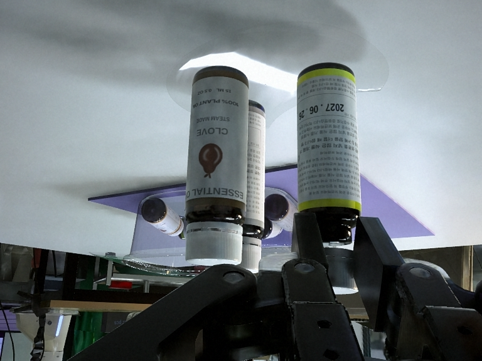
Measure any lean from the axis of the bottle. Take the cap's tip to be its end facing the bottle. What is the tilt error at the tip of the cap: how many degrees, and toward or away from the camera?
3° away from the camera
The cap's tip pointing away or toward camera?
away
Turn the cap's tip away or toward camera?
toward
